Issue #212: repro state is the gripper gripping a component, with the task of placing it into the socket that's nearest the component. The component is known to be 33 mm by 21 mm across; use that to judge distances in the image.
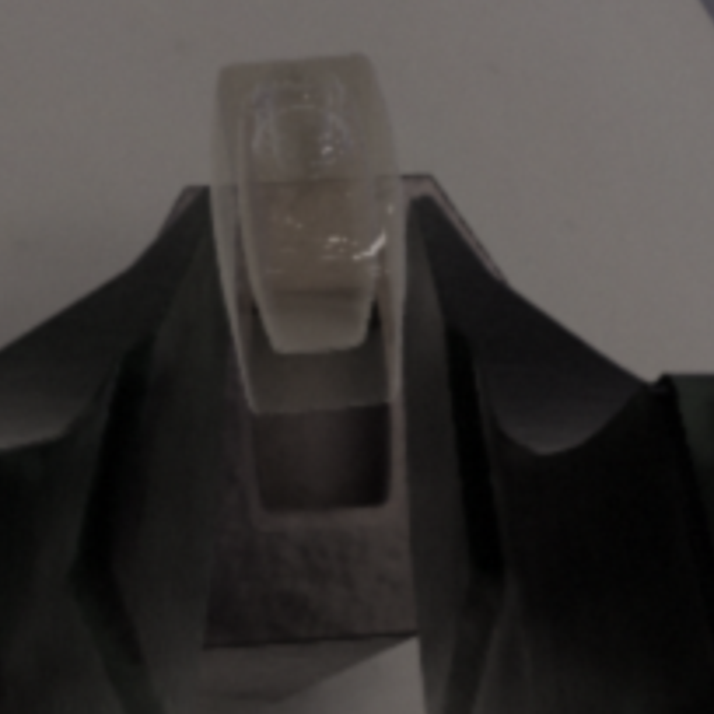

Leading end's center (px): (313, 296)
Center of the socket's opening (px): (319, 396)
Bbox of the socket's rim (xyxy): [245, 285, 397, 514]
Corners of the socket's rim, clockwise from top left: (245, 293), (381, 285), (397, 505), (253, 514)
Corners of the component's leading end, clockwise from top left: (231, 198), (376, 185), (406, 404), (242, 420)
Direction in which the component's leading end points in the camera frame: [0.02, 0.54, 0.84]
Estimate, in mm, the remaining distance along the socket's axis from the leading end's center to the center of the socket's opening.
Can't tell exactly when looking along the axis: about 24 to 43 mm. A look from the side would settle it.
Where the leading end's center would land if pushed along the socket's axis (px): (314, 329)
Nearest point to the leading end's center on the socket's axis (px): (319, 374)
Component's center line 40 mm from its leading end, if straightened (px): (311, 223)
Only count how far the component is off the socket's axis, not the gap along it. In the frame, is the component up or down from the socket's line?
It's up from the line in the frame.
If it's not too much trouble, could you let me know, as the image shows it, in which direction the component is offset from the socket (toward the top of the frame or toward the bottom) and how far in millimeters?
Toward the top of the frame, 10.5 mm
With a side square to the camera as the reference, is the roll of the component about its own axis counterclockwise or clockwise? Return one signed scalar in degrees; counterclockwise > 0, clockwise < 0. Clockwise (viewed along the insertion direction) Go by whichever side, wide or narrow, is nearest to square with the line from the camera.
1
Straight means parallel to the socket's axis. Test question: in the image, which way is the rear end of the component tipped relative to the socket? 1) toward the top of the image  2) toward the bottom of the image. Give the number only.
1
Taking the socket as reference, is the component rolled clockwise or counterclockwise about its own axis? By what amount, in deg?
Counterclockwise, 2 degrees
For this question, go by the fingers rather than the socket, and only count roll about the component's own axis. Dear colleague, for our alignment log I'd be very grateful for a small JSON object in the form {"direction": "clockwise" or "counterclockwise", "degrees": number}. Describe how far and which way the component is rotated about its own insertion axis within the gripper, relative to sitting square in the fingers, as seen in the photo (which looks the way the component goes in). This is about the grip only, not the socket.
{"direction": "counterclockwise", "degrees": 6}
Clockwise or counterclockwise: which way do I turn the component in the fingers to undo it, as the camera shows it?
clockwise
